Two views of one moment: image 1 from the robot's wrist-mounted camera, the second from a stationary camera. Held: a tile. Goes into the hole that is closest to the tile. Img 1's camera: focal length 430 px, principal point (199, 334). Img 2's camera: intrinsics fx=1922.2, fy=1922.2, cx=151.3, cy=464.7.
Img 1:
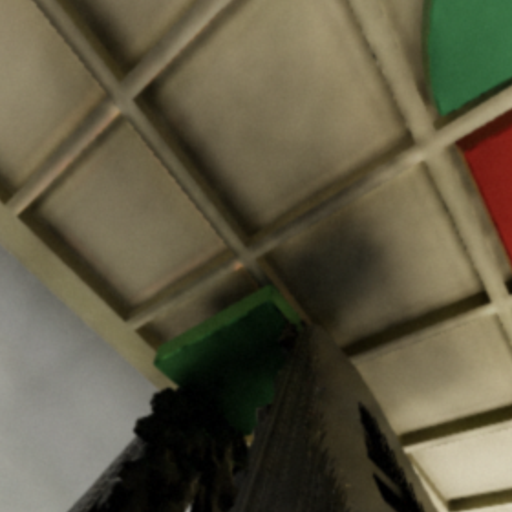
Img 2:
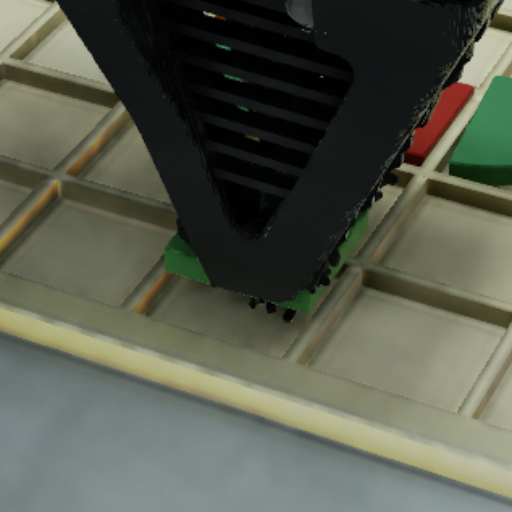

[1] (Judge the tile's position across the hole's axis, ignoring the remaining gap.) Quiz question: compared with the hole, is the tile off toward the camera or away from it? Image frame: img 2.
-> Away from it

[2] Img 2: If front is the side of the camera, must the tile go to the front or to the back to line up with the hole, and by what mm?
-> To the front, 4.1 mm.

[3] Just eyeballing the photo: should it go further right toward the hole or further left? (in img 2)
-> It should go further left.

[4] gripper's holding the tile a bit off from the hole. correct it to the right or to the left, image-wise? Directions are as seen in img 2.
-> to the left

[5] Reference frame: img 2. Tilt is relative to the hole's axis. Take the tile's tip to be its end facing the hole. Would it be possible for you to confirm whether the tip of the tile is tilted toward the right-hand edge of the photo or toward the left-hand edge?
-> It is tilted toward the left-hand edge.

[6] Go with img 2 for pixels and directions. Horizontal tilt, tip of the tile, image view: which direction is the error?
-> Left
